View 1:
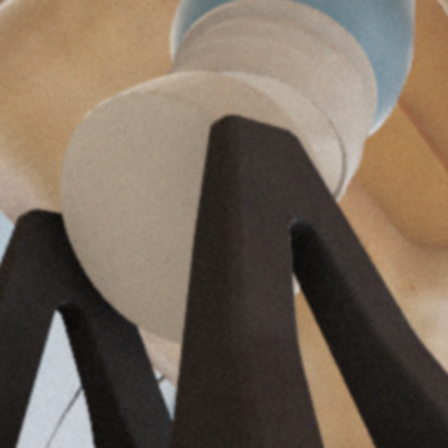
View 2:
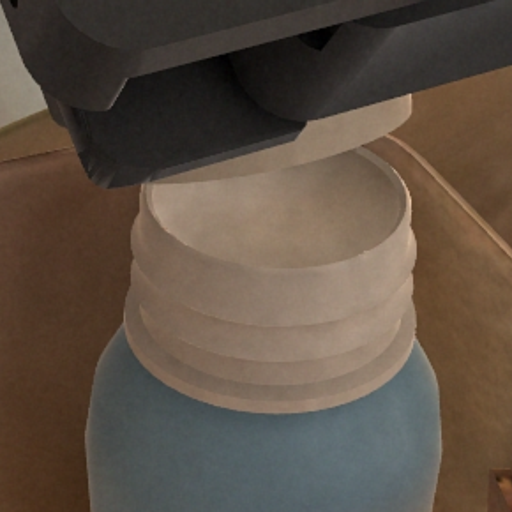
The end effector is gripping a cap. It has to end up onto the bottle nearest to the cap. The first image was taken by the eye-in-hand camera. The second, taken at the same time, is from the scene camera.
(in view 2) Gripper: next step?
Swing the cap's rear end 13° to the right and 18° toward the viewer, pivoting on its leading end. Shift the cap 3.6 mm to the right. Then push it straight on.
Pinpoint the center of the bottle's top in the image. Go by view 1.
x=246, y=157
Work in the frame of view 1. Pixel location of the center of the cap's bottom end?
x=212, y=194
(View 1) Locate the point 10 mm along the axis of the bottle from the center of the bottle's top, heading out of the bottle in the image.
x=231, y=195
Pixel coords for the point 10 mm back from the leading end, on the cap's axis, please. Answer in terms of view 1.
x=177, y=217
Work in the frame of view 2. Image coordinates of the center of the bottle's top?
x=277, y=193
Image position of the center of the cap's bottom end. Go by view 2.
x=250, y=135
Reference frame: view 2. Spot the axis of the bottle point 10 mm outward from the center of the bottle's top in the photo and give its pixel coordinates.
x=280, y=126
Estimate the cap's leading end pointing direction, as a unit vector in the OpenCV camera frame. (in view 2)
[0.16, 0.93, 0.34]
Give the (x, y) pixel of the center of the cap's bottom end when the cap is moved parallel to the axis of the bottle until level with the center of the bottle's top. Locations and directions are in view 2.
x=248, y=196
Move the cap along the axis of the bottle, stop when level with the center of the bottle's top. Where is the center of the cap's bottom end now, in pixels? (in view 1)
x=227, y=161
